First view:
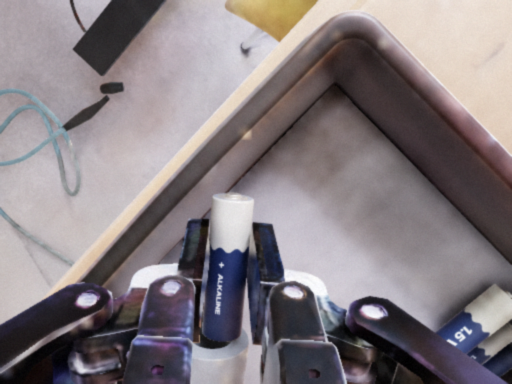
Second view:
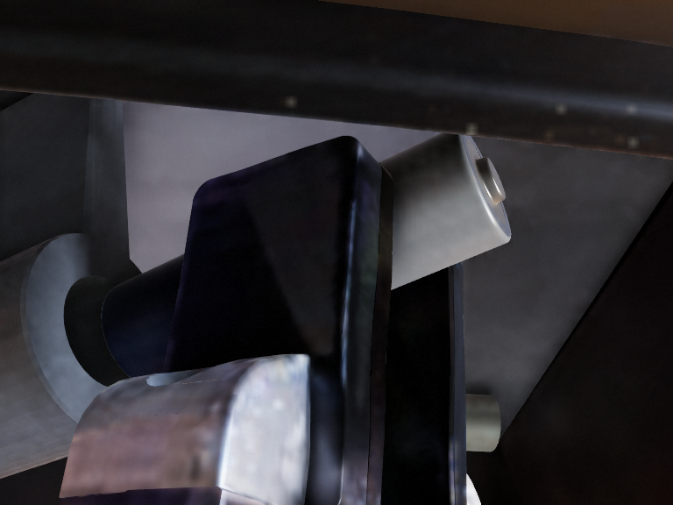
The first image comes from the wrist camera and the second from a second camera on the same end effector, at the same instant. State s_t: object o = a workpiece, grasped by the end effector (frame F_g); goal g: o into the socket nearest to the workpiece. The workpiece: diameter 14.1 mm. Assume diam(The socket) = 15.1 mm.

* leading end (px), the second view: (137, 335)
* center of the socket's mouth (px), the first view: (211, 336)
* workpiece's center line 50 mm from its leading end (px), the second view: (493, 178)
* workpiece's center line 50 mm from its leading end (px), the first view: (233, 194)
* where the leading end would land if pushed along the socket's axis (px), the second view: (126, 339)

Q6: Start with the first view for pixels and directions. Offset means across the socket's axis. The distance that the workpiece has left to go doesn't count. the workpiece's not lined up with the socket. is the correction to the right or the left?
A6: to the left

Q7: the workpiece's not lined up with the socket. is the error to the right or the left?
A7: to the right

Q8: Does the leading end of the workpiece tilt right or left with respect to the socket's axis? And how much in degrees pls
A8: 0 degrees

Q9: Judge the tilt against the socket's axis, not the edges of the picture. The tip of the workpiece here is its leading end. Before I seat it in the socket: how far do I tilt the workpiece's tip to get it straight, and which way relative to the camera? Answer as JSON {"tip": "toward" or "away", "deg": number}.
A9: {"tip": "away", "deg": 3}

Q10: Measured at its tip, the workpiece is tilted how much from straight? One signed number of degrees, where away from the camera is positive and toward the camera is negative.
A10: -3°
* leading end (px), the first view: (221, 332)
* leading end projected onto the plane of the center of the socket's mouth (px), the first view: (221, 337)

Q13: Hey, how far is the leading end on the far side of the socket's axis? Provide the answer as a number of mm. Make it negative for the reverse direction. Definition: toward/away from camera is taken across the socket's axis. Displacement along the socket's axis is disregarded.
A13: 0
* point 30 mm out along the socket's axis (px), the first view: (218, 257)
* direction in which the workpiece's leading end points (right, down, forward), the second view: [-0.87, 0.38, 0.33]
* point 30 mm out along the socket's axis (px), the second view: (309, 251)
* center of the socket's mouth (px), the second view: (107, 331)

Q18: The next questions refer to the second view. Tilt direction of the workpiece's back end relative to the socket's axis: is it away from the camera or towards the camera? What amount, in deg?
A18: away, 1 degree
